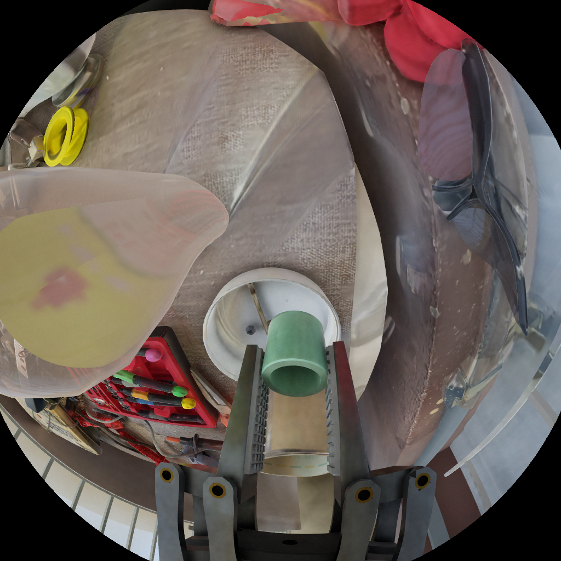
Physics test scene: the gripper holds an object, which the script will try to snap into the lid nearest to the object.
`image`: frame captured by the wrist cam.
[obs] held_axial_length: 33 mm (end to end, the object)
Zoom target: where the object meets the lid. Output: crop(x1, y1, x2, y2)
crop(130, 160, 460, 490)
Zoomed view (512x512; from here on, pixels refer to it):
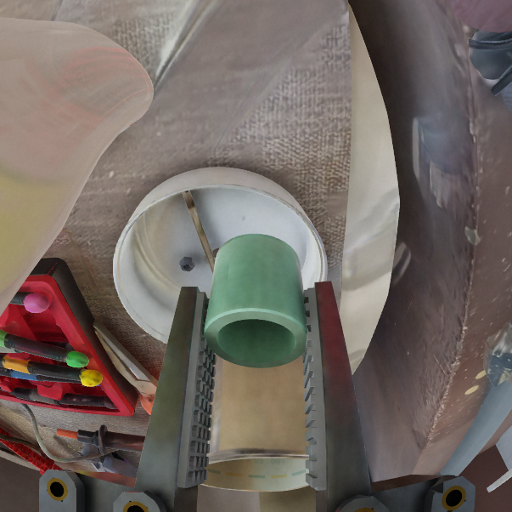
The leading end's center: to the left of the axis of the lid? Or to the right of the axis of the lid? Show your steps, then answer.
Leading end at (257, 263), lid at (219, 285)
Gap along the axis ≈ 19.8 mm
Pushed straight in, it lands at (252, 233)
Its miss has a component of 36.6 px to the right
Scale that way ≈ 2.46 px/mm
Offset = 36.6 / 2.46 = 14.9 mm
Answer: right
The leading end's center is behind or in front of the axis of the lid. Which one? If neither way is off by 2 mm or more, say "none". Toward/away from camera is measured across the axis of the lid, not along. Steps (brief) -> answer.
Leading end at (257, 263), lid at (219, 285)
Gap along the axis ≈ 19.8 mm
Pushed straight in, it lands at (252, 233)
Its miss has a component of 49.7 px toward the viewer
Scale that way ≈ 1.98 px/mm
Offset = 49.7 / 1.98 = 25.1 mm
Answer: in front
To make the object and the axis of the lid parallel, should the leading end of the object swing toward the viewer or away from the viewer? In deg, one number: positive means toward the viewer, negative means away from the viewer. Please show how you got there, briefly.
If it were straight, the object would be seen about 36° from end-on
It's seen about 42° from end-on
Its rear end leans 42 - 36 = 6° away from the viewer, so its leading end points toward the viewer
Answer: -6
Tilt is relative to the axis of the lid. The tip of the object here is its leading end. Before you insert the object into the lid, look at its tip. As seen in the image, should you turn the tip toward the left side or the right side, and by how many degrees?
The left side, 6 degrees
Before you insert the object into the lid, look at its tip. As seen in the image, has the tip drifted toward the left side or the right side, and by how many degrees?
The right side, 6 degrees
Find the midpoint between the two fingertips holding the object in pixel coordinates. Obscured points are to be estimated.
(257, 313)
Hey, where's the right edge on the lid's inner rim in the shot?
(325, 276)
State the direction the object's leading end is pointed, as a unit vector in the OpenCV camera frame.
[0.07, -0.48, 0.87]
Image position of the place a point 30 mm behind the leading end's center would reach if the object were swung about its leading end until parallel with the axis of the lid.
(268, 328)
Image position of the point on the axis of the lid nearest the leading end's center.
(219, 318)
